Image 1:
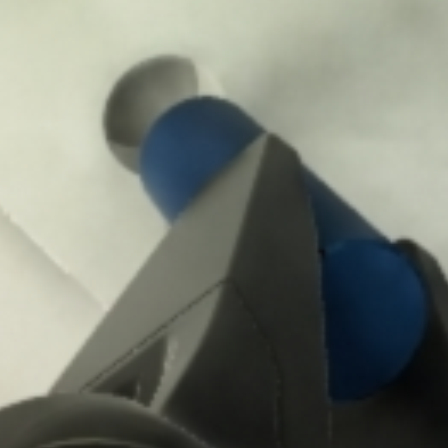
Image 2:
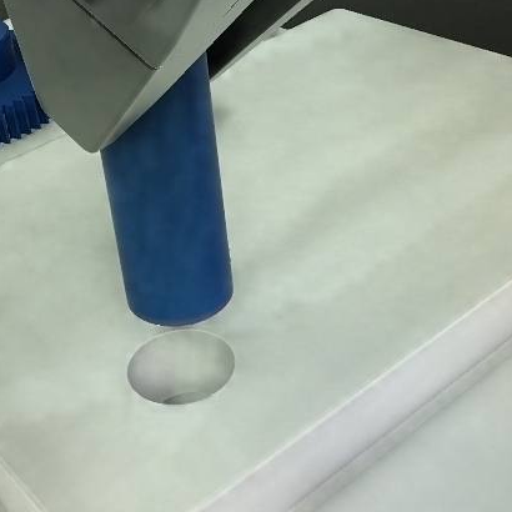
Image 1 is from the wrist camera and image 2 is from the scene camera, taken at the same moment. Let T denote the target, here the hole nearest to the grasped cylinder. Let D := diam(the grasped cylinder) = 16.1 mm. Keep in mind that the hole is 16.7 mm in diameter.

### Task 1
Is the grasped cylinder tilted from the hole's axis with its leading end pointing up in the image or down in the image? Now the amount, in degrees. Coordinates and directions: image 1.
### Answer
1 degree up

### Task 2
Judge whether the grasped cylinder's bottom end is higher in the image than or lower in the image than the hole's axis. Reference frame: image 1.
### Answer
Lower

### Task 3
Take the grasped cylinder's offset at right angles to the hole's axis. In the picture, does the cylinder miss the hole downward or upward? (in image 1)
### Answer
It misses downward in the picture.

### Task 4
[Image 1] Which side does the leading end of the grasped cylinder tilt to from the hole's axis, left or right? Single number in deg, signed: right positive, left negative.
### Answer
-1

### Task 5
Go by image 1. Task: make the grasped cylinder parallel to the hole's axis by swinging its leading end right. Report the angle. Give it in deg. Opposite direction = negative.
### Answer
1
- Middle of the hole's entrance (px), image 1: [165, 117]
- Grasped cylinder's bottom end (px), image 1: [199, 156]
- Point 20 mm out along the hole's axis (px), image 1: [206, 163]
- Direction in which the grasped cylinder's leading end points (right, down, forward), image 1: [-0.33, -0.13, 0.93]
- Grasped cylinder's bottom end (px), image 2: [180, 294]
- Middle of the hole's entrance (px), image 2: [180, 364]
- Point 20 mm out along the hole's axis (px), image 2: [162, 261]
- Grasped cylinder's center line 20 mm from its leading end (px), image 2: [163, 180]
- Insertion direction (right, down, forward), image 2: [0.15, 0.86, 0.49]
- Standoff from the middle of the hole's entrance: 0.013 m
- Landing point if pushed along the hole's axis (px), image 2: [191, 359]
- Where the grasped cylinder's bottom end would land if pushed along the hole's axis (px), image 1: [173, 128]

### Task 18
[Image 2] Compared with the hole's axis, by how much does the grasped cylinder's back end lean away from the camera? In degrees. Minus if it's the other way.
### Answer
1
